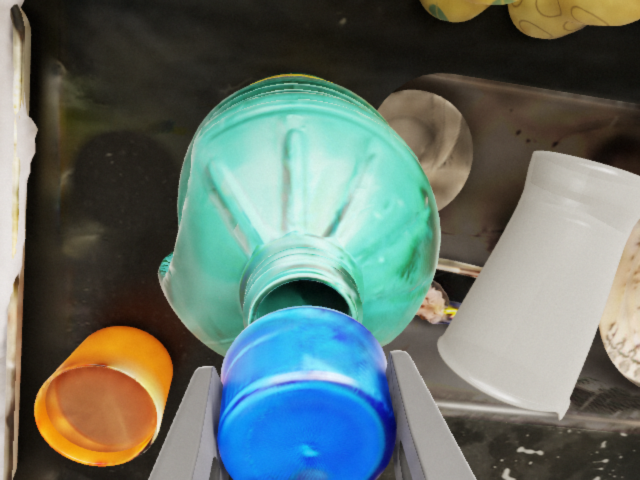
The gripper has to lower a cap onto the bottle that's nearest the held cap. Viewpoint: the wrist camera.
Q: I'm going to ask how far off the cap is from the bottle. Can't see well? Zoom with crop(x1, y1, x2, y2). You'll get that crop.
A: crop(130, 190, 420, 480)
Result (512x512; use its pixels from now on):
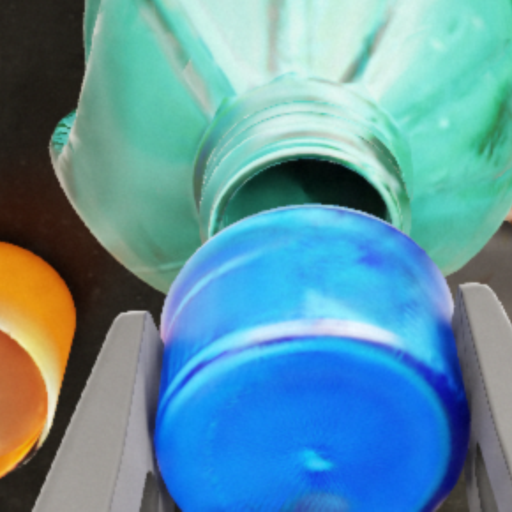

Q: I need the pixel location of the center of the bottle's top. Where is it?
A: [306, 240]

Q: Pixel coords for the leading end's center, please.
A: [308, 324]

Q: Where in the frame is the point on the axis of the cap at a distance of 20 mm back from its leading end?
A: [314, 454]

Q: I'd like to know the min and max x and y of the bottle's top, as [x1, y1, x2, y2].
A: [208, 150, 403, 325]

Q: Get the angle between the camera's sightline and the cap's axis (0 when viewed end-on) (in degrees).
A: 39 degrees

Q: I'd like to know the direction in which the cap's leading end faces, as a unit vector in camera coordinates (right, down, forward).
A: [-0.06, -0.42, 0.91]

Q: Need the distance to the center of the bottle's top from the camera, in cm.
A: 12.5 cm

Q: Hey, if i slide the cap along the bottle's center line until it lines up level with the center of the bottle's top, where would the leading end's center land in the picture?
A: [304, 253]

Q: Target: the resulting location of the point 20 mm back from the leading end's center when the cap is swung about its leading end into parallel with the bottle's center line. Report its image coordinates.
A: [315, 438]

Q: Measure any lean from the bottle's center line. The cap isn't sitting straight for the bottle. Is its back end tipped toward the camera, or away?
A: Away

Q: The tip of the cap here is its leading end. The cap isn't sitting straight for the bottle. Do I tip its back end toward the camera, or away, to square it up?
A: Toward

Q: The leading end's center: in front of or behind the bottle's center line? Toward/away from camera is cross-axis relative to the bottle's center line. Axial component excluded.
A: Behind
